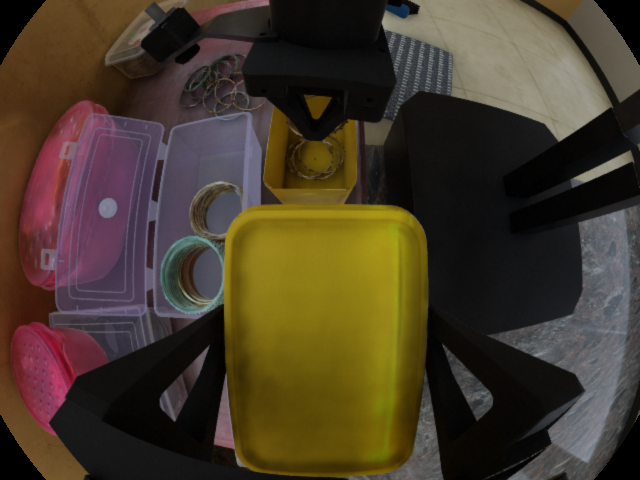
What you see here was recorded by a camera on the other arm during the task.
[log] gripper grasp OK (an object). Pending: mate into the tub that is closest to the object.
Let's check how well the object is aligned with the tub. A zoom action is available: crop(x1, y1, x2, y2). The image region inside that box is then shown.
crop(190, 30, 410, 250)
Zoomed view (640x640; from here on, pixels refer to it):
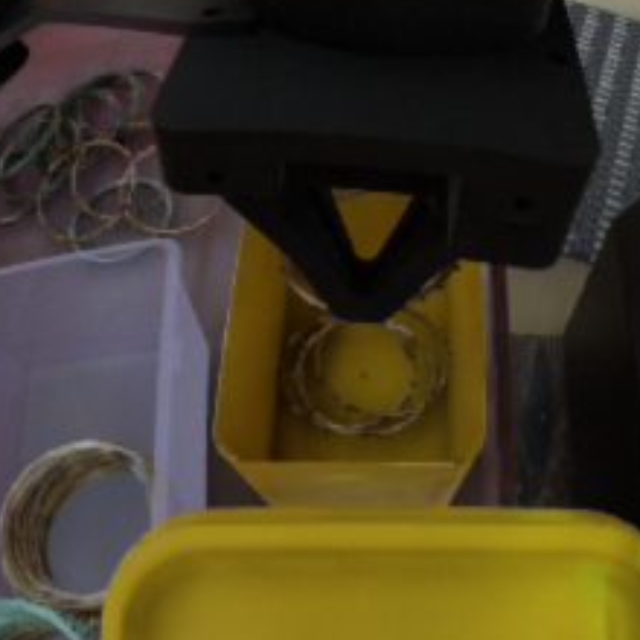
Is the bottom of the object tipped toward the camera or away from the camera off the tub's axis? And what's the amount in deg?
Toward, 8°
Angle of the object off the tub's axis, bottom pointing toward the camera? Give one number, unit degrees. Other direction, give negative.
8
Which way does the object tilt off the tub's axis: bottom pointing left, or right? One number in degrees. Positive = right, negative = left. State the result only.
7
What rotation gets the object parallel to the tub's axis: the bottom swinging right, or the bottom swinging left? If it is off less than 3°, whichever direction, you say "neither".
Left
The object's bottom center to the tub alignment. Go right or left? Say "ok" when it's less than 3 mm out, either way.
Left
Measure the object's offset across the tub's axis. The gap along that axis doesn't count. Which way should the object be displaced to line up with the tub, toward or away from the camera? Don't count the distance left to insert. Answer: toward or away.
toward
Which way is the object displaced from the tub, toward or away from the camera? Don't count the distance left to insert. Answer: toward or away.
away
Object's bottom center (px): (372, 247)
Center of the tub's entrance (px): (355, 289)
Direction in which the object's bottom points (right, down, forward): [0.14, 0.27, 0.95]
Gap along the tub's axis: 20.6 mm
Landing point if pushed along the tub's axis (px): (373, 283)
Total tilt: 10°
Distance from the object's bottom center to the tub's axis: 6.1 mm
